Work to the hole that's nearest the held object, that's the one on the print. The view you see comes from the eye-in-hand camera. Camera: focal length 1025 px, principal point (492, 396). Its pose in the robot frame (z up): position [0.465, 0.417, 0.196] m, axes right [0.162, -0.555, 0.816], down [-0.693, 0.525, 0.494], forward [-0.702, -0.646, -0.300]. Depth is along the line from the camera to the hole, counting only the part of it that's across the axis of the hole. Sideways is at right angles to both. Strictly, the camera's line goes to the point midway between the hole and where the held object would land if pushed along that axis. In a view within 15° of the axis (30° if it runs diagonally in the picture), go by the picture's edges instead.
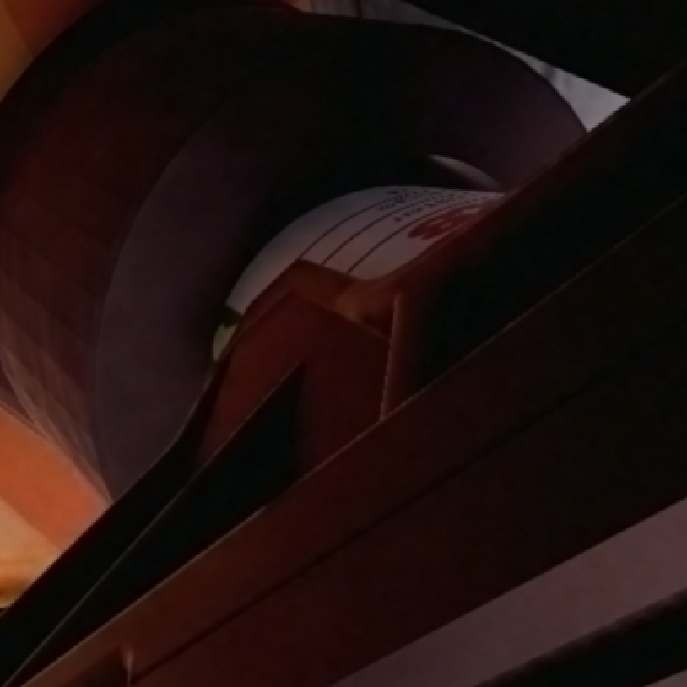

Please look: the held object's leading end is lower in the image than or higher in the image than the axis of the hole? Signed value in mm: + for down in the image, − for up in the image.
4.9
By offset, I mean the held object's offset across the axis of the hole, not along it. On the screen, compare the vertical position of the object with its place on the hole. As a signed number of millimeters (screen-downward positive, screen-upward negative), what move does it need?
-4.9 mm
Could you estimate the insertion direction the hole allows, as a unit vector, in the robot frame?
[-0.38, -0.29, -0.88]
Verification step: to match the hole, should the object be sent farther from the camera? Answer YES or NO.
YES
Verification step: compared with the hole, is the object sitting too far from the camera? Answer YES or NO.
NO
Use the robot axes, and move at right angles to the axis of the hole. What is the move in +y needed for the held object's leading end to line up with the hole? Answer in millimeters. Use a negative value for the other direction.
-6.6
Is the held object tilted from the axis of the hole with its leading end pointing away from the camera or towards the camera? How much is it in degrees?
Away, 14°
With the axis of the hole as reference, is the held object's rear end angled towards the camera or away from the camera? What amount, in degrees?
Towards, 14°
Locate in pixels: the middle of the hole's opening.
(403, 351)
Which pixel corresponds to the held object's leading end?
(402, 383)
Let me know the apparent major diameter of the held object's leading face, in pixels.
388 px
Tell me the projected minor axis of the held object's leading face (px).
354 px
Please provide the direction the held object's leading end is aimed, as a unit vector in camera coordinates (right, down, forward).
[-0.45, -0.21, 0.87]
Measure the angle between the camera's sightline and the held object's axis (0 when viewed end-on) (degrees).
25°
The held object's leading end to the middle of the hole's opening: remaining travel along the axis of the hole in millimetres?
10.0 mm
